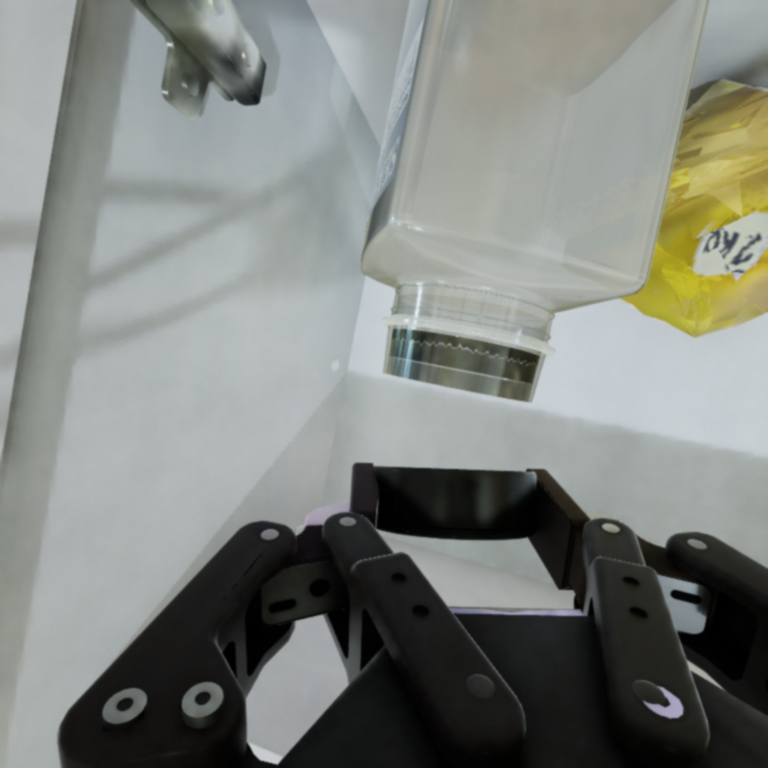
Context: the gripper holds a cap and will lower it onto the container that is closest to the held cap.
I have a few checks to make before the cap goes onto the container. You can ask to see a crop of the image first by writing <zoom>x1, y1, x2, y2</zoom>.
<zoom>330, 300, 610, 580</zoom>
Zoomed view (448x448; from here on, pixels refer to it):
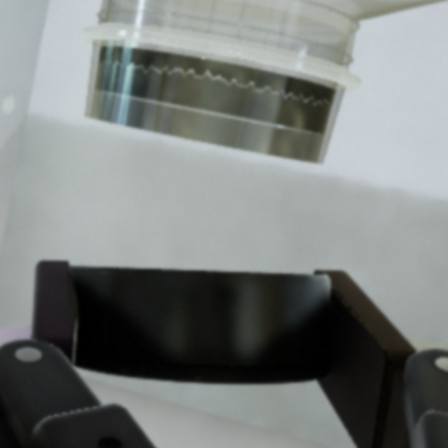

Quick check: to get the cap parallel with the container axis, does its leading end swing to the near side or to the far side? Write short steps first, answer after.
Leading end at [194, 270]
10 mm back along its center line: [193, 318]
If it were straight, that would be at [184, 316]
The difference has a component of 2.2 px to the near side
At about 1.19 px/mm, that's 2.2 / 1.19 = 1.8 mm
Its back end leans asin(1.8 / 10) = 10° that way, so its leading end points to the far side
Answer: Near side

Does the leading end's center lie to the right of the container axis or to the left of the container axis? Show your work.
Leading end at [194, 270], container at [201, 139]
Gap along the axis ≈ 27.5 mm
Pushed straight on, it lands at [220, 142]
Its miss has a component of 19.2 px right
Scale that way ≈ 4.9 px/mm
Offset = 19.2 / 4.9 = 3.9 mm
Answer: Right
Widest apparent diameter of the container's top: 244 px
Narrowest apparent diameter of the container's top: 5 px
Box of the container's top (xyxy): [84, 116, 323, 164]
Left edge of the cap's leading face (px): [65, 265]
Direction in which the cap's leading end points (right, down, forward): [0.04, -0.98, 0.17]
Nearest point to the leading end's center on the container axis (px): [174, 270]
